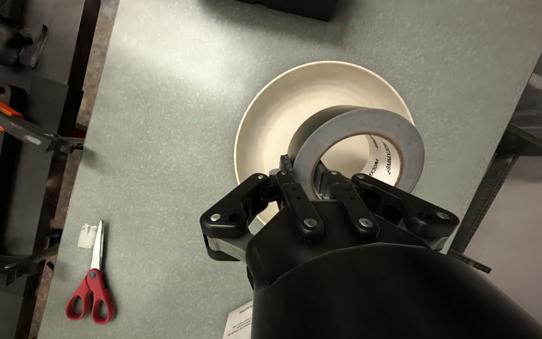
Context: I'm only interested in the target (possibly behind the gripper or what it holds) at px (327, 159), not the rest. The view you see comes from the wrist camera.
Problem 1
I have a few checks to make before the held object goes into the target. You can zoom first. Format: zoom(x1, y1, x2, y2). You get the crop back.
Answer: zoom(150, 0, 480, 330)
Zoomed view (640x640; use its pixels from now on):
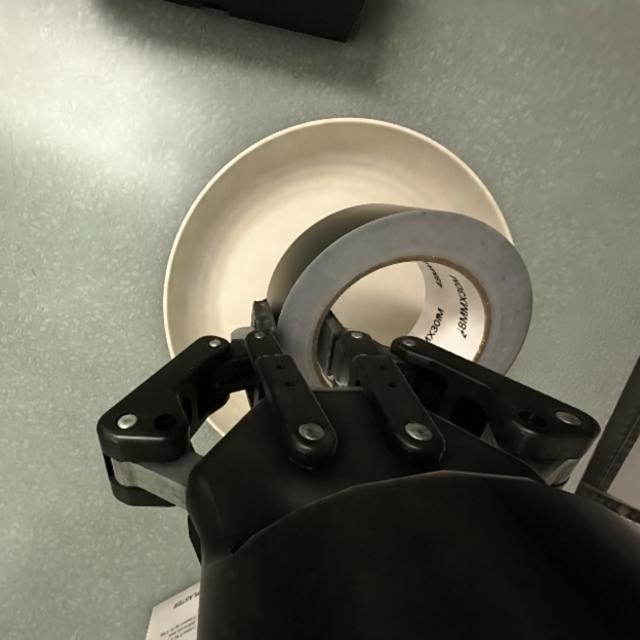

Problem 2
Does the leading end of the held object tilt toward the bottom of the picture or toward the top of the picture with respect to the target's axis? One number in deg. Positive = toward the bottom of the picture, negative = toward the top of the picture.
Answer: -18

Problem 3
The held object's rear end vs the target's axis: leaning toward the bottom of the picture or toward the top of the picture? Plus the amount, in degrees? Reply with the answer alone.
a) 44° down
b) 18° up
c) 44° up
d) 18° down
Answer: d

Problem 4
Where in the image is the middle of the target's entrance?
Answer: x=343, y=308

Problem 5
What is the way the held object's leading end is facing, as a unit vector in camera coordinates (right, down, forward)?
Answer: [0.00, -0.41, 0.91]

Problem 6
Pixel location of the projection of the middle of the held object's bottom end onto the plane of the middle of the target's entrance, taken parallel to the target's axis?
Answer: x=343, y=304

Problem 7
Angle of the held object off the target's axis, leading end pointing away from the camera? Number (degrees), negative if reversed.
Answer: 0

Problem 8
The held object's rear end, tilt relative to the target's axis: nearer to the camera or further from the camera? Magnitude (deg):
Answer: 0°

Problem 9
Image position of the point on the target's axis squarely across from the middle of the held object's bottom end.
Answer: x=360, y=310

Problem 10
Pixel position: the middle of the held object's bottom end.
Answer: x=360, y=305

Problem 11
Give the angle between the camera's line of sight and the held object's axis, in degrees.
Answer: 29°

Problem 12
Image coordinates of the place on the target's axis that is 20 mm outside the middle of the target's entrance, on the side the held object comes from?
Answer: x=354, y=309

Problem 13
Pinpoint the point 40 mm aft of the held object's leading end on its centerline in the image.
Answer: x=389, y=333

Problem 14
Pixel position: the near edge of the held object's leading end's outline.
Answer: x=265, y=296
